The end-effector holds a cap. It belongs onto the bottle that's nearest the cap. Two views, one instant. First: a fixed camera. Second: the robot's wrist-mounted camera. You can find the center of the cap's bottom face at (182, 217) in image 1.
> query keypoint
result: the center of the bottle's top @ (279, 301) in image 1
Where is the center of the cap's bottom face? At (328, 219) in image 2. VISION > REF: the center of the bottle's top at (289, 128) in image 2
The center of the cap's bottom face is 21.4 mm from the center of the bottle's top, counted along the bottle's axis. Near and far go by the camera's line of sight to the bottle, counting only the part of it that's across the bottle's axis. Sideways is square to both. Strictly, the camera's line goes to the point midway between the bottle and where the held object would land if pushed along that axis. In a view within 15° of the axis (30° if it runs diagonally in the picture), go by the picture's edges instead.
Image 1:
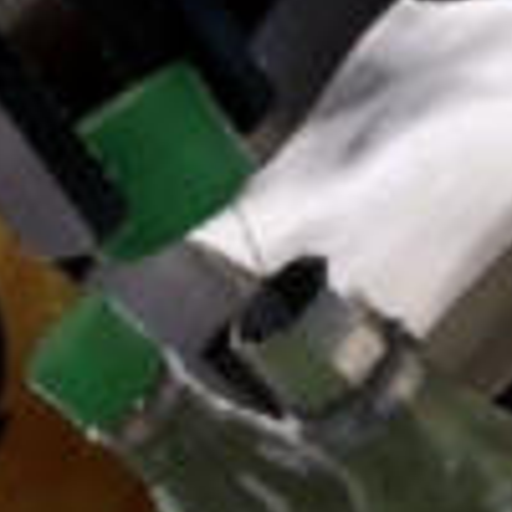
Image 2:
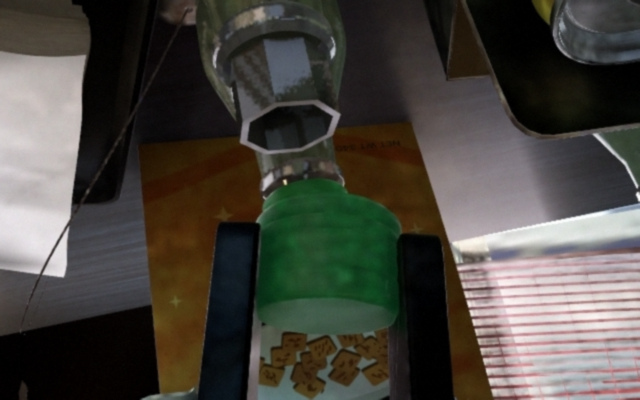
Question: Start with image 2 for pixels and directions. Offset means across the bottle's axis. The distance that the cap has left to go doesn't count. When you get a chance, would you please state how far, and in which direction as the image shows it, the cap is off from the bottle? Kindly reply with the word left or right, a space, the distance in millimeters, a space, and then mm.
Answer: right 4 mm
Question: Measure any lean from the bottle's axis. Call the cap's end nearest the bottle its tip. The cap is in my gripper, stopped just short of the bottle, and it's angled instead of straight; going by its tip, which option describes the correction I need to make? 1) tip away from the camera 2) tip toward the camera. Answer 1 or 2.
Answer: 2
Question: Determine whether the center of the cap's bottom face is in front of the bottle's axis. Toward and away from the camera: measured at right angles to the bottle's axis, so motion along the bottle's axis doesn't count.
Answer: yes
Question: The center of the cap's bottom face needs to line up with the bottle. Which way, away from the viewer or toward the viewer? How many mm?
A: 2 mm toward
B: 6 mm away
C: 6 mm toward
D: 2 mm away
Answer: D
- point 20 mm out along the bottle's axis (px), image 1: (190, 210)
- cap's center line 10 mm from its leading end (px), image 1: (142, 157)
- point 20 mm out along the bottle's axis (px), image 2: (308, 221)
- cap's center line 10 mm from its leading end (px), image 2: (327, 272)
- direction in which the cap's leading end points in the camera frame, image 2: [0.03, -0.90, 0.43]
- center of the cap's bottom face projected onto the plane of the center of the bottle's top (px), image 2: (306, 118)
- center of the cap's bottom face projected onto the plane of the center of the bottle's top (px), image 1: (279, 316)
